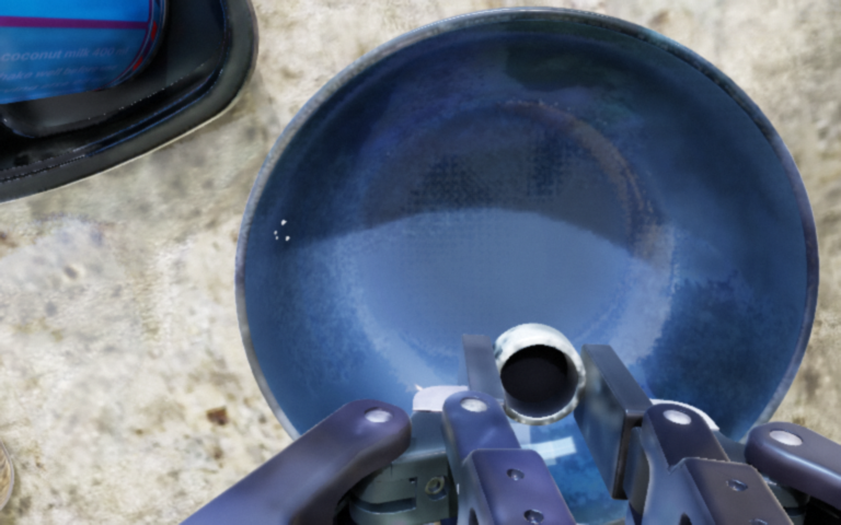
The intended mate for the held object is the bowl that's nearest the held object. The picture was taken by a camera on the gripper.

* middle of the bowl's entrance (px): [515, 315]
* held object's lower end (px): [531, 366]
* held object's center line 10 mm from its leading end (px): [537, 380]
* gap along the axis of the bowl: 30.5 mm
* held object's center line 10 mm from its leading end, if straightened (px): [534, 385]
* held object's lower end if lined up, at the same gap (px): [522, 363]
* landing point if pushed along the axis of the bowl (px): [522, 318]
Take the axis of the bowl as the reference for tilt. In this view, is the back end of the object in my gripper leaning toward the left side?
No
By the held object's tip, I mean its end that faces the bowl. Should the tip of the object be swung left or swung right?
It should be swung right.
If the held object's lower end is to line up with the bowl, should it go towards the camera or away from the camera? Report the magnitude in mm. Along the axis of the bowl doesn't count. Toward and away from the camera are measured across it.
towards, 1.3 mm
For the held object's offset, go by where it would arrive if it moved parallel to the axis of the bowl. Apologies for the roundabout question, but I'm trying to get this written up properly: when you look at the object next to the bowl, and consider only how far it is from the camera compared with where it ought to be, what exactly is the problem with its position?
It's too far from the camera
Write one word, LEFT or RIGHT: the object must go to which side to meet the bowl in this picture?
LEFT
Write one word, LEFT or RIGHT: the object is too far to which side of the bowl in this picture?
RIGHT
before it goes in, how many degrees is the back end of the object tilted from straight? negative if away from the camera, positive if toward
+7°
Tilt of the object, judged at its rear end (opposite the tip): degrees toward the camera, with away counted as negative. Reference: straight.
7°
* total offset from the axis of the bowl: 2.4 mm
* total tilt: 9°
